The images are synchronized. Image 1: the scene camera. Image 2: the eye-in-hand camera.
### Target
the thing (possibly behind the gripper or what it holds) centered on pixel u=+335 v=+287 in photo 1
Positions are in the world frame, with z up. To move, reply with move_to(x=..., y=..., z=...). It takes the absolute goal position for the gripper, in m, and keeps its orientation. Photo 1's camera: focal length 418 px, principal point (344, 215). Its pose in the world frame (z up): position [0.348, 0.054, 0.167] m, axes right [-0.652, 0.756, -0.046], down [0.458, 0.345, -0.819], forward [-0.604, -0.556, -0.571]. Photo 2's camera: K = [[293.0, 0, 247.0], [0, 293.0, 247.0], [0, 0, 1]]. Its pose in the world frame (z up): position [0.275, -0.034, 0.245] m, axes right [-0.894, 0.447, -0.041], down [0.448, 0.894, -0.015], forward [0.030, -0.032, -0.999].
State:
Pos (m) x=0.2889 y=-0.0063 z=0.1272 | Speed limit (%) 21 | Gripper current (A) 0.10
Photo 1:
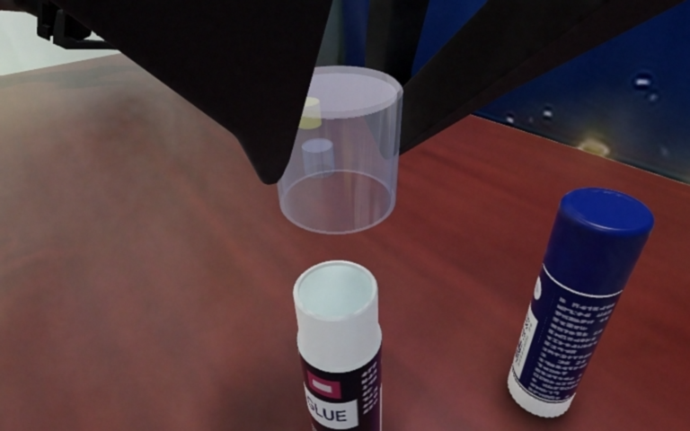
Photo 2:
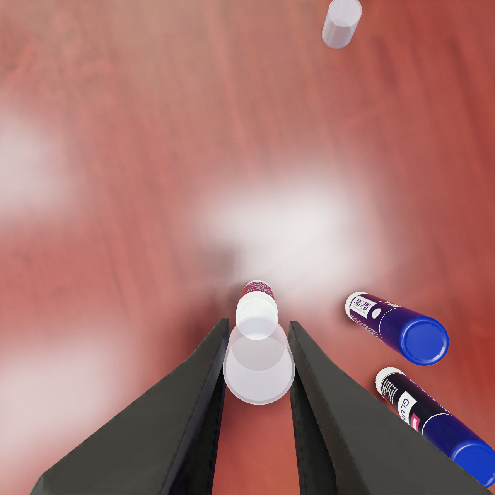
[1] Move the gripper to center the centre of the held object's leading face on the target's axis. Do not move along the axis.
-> move_to(x=0.2880, y=-0.0102, z=0.1272)

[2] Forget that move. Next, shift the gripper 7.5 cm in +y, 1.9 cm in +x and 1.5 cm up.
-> move_to(x=0.3079, y=0.0687, z=0.1422)
